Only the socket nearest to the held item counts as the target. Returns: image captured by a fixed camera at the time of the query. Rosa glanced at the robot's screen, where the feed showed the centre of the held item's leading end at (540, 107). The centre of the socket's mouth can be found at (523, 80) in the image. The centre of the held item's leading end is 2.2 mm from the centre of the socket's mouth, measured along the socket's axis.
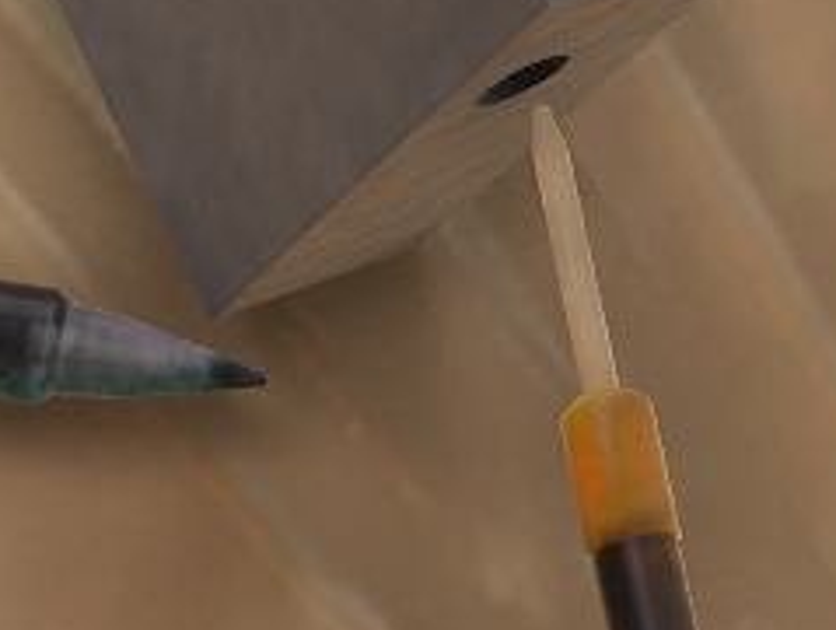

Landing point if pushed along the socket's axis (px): (525, 77)
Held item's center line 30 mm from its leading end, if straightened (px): (747, 513)

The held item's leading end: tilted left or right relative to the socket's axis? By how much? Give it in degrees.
Right, 14°

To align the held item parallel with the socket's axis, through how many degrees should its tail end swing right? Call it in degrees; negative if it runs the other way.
14

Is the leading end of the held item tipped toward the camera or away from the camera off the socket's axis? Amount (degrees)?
Away, 9°
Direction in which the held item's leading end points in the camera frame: [-0.22, -0.89, 0.40]
